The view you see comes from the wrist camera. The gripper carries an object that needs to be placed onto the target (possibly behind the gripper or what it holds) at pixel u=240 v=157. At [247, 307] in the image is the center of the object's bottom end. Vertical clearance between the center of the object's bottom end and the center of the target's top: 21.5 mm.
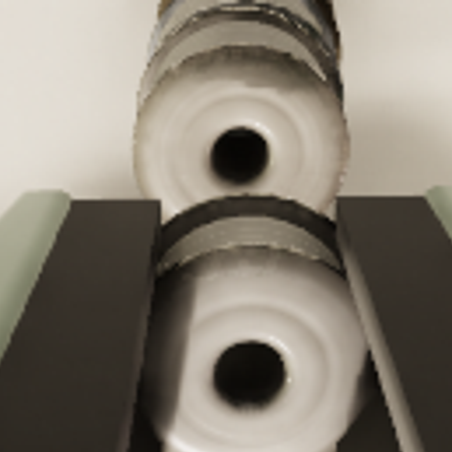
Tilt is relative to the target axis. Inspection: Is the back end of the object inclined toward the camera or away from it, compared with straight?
The back end is inclined 4° toward the camera.
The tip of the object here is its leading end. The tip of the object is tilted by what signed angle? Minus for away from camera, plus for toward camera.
-4°
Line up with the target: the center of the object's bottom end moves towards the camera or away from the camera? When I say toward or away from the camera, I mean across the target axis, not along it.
towards
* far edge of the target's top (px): [244, 255]
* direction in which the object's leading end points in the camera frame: [0.01, -0.60, 0.80]
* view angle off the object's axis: 27 degrees
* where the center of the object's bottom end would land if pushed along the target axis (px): [242, 196]
